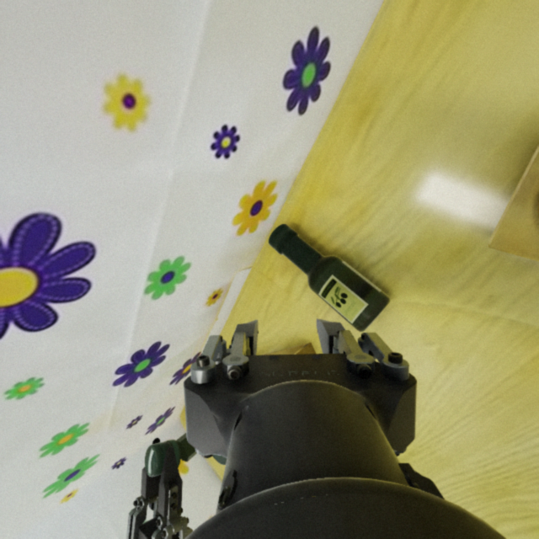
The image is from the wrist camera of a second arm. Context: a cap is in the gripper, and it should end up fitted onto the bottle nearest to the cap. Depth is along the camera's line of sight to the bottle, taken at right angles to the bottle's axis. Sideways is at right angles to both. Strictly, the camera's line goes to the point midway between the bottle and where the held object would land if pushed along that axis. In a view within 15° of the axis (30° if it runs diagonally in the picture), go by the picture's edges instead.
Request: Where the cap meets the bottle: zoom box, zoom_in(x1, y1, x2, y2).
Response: zoom_in(140, 410, 240, 510)
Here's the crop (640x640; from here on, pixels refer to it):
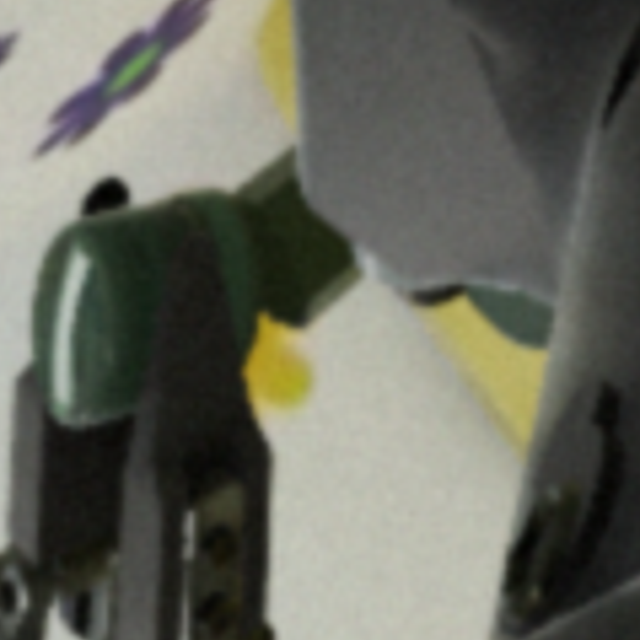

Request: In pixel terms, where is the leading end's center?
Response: (222, 283)

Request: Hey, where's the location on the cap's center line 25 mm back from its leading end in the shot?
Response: (89, 317)

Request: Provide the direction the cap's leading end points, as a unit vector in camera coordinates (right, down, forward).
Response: [0.68, 0.21, 0.70]

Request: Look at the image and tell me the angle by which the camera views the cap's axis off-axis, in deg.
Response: 60 degrees

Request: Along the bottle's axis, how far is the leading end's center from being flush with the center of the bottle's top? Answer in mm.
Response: 6.6 mm

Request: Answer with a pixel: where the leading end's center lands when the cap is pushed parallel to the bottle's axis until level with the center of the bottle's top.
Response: (252, 259)

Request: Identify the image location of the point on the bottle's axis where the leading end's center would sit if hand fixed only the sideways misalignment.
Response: (233, 287)

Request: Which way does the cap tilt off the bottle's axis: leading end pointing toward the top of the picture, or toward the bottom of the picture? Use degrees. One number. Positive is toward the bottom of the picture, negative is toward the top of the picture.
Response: 22

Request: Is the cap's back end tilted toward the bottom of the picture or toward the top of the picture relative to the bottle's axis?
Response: up

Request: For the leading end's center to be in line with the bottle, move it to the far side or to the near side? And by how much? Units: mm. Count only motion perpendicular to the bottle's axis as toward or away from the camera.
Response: Can't tell exactly from this view: somewhere between 12.0 mm to the near side and 2.0 mm to the near side. I'd look again from closer, or from another side.
